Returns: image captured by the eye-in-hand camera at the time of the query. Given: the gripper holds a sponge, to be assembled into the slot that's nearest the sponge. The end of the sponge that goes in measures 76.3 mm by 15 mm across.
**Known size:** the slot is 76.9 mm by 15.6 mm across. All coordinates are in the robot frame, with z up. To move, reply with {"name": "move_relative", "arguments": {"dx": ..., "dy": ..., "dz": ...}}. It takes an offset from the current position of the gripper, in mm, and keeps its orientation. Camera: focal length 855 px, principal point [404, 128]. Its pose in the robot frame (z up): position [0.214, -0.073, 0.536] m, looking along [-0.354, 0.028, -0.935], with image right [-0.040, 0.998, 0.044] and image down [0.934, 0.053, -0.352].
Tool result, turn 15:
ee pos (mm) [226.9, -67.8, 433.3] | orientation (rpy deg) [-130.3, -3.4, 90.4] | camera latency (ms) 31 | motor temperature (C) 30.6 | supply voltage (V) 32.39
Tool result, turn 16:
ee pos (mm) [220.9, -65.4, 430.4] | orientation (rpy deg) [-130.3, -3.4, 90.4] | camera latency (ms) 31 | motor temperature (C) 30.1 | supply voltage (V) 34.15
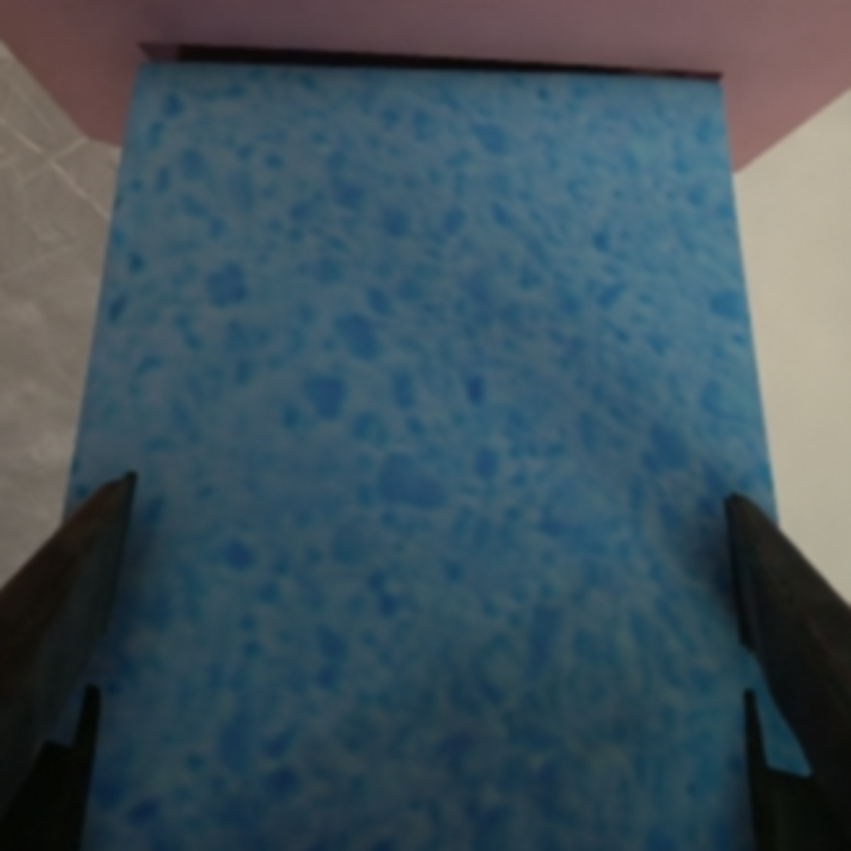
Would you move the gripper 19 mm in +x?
{"name": "move_relative", "arguments": {"dx": 19.0, "dy": 0.0, "dz": 0.0}}
